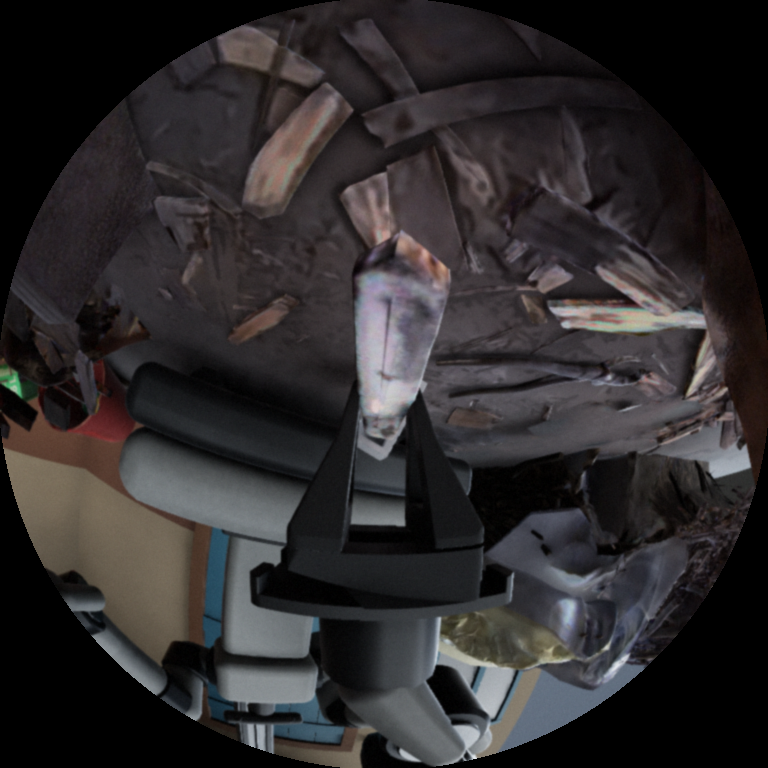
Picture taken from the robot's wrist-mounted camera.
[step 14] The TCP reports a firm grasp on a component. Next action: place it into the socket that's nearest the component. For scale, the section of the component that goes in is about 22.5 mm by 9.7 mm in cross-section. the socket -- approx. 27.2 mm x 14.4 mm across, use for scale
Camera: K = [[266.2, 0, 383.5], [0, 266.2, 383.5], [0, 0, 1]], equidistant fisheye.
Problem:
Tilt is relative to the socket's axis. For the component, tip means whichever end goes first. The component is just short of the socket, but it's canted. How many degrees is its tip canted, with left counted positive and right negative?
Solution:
-8°
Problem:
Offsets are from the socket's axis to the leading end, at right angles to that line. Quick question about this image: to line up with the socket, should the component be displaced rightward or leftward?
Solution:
It should be displaced leftward.
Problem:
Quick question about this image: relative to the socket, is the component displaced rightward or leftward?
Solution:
It's displaced rightward.
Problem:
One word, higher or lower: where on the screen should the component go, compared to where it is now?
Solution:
higher
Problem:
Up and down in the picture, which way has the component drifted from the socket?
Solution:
Down
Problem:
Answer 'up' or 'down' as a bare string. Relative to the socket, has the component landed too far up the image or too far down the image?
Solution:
down
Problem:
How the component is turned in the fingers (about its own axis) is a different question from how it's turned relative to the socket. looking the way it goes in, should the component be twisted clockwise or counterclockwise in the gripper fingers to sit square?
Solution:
counterclockwise
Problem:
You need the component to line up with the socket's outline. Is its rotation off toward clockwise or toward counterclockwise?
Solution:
It's off toward counterclockwise.
